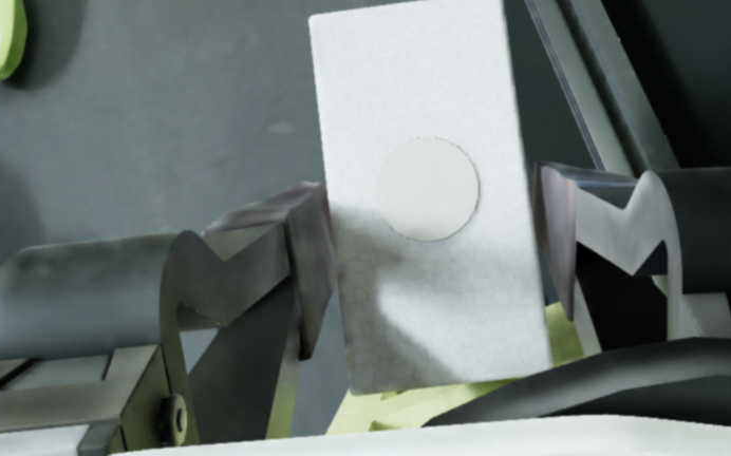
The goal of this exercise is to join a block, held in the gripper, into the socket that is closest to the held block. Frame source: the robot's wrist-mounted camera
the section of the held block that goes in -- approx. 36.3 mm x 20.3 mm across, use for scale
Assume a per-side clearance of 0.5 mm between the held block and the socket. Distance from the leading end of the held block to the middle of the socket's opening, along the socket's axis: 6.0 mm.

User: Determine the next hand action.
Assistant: Swing the block's tail end 15° left and 3° closer to the camera, pivoting on its leading end. Move the block 1.6 mm left and 2.4 mm farther from the camera. Then slide it straight in.
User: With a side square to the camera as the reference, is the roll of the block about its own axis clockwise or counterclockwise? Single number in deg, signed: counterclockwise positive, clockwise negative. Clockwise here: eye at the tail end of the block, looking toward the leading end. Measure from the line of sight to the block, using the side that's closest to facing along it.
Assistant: -3
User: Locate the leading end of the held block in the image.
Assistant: (453, 375)
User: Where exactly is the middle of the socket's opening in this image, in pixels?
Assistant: (455, 405)
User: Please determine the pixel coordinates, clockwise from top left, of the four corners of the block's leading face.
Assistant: (364, 376), (545, 354), (554, 374), (349, 398)
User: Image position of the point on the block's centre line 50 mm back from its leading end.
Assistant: (420, 111)
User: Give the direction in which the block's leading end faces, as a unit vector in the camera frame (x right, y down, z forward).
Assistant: [0.12, 0.99, -0.11]
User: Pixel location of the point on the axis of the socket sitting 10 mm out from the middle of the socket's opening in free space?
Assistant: (436, 356)
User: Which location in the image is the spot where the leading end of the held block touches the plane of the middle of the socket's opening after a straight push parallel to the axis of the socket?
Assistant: (465, 405)
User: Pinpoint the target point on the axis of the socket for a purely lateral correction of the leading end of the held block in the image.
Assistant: (444, 375)
